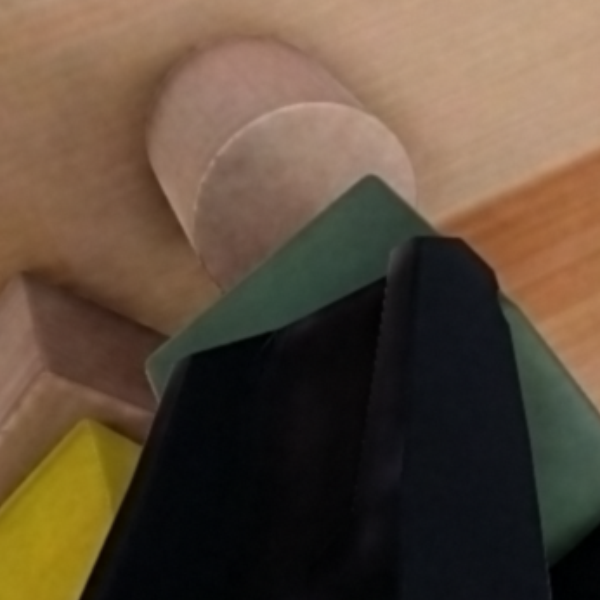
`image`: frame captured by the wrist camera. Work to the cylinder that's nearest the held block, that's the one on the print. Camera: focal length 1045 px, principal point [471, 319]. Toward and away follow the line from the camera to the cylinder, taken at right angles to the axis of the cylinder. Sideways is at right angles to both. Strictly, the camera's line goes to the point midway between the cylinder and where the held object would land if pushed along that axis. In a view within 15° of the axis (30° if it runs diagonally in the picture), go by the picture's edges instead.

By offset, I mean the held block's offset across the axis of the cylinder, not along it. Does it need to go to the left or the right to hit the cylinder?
right
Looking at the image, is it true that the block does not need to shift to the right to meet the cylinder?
No
